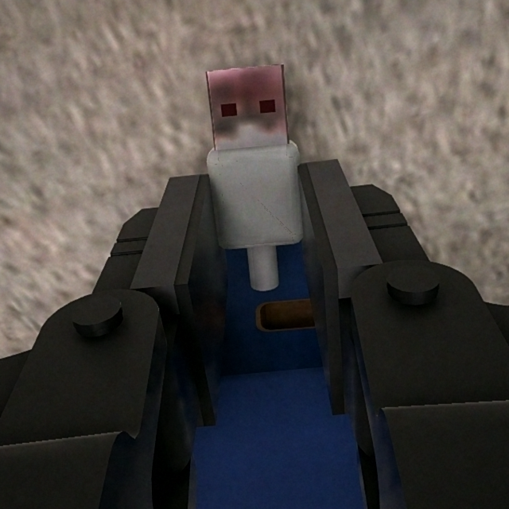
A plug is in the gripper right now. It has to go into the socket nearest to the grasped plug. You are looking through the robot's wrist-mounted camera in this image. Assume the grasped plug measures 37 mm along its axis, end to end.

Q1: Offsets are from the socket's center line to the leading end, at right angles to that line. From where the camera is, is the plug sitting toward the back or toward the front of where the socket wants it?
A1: back
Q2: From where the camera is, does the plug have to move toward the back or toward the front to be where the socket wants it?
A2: front
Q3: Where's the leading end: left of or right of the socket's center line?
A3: Left
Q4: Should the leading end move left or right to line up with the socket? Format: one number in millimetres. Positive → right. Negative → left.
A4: 6.5
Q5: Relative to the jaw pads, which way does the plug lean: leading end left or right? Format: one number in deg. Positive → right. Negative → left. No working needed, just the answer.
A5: -1
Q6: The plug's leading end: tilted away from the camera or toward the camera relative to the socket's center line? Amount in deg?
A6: 13° toward
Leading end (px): (264, 286)
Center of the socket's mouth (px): (304, 313)
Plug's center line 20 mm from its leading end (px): (254, 174)
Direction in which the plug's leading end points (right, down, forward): [0.09, 0.94, 0.33]
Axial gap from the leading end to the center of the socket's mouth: 5.4 mm
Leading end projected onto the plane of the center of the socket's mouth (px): (267, 310)
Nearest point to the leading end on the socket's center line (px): (302, 288)
